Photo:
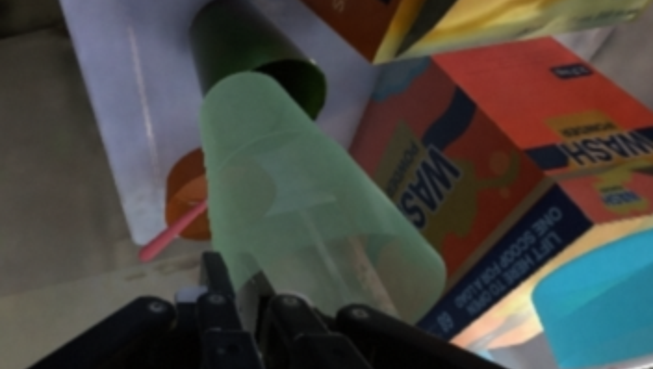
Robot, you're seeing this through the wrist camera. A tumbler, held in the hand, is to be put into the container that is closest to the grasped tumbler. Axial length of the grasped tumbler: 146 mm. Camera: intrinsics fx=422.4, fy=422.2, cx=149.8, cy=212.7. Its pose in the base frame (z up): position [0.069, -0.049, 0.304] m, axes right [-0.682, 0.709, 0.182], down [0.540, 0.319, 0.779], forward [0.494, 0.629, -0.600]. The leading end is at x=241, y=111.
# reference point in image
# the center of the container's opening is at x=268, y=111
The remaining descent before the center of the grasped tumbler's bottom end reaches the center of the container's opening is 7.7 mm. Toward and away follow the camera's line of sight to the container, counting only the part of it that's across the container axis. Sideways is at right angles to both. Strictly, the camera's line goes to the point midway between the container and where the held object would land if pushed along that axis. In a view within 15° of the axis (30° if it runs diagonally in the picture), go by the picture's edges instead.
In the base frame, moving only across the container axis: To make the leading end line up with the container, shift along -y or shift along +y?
+y
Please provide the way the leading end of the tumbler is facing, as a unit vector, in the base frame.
[0.05, 0.20, -0.98]
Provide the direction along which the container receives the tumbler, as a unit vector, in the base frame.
[0.00, 0.00, -1.00]
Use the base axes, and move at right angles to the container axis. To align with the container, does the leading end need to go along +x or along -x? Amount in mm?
9.0 mm -x
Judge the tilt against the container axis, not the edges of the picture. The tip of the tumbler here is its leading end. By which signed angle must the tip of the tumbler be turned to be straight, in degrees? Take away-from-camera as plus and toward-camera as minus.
-12°
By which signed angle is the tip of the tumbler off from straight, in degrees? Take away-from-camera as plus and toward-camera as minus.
+12°
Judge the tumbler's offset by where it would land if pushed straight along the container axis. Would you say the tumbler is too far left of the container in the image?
Yes
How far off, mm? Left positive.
14.6 mm
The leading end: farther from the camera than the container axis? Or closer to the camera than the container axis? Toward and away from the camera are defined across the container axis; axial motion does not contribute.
Closer
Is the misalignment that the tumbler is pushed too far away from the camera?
No
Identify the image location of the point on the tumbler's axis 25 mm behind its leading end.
x=250, y=133
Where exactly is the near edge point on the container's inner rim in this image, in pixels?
x=248, y=71
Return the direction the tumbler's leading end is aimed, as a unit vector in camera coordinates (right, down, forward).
[-0.07, -0.67, 0.74]
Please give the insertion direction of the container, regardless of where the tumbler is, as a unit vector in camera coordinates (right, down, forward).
[-0.18, -0.78, 0.60]
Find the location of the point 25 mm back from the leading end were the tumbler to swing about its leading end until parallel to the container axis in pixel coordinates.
x=254, y=138
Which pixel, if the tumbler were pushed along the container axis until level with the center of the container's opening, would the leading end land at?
x=237, y=103
